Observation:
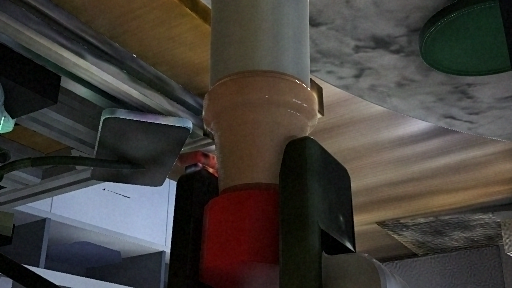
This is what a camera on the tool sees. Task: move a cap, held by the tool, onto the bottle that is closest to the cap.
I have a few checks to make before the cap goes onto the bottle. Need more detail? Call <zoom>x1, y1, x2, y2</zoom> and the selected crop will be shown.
<zoom>170, 138, 320, 288</zoom>
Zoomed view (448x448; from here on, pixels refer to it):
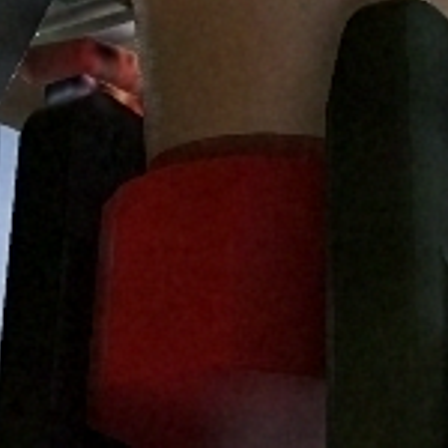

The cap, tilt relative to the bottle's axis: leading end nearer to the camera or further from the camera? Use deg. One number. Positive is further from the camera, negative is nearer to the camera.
6.7

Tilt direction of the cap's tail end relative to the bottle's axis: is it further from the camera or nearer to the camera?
Nearer

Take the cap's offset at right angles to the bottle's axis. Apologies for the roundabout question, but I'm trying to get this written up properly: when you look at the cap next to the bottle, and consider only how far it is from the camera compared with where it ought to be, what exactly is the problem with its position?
It's too far from the camera

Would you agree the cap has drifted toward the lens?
No

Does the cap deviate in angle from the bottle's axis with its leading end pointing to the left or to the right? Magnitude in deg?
1.1° right

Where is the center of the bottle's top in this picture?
(268, 174)

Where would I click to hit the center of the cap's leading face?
(262, 225)

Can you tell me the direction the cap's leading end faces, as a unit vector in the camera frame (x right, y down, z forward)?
[0.03, -0.87, 0.50]

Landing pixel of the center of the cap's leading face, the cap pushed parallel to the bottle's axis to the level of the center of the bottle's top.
(262, 191)

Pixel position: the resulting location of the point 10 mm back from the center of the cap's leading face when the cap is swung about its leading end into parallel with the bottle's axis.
(261, 359)

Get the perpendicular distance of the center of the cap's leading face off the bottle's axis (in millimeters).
3.9
